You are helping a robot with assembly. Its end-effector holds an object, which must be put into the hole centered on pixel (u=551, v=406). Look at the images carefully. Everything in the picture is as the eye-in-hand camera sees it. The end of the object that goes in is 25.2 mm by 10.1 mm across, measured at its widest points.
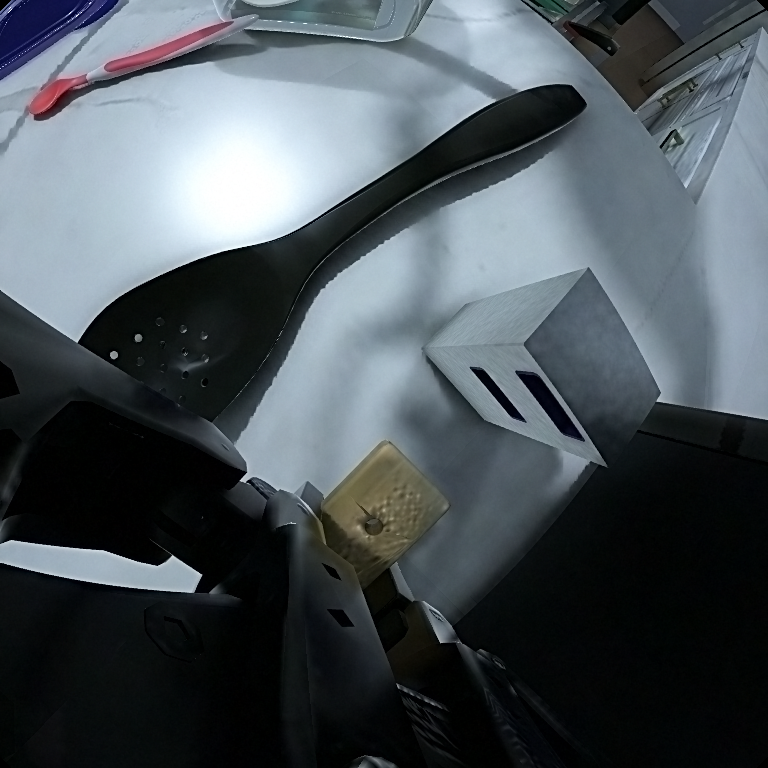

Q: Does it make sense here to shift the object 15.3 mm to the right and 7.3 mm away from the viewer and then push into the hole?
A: No. Twist the object 9° clockwise, as seen from its back end. Then make that move, and guide it straight in.
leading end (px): [419, 470]
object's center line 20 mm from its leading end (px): [367, 521]
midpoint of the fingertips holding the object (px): [329, 540]
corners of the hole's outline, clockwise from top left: [516, 373], [538, 375], [583, 439], [561, 432]
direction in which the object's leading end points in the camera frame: [0.71, -0.70, 0.09]
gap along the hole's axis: 40.4 mm
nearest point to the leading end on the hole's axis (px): [459, 507]
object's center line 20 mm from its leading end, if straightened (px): [367, 520]
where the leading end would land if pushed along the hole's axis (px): [518, 365]
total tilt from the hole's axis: 1°
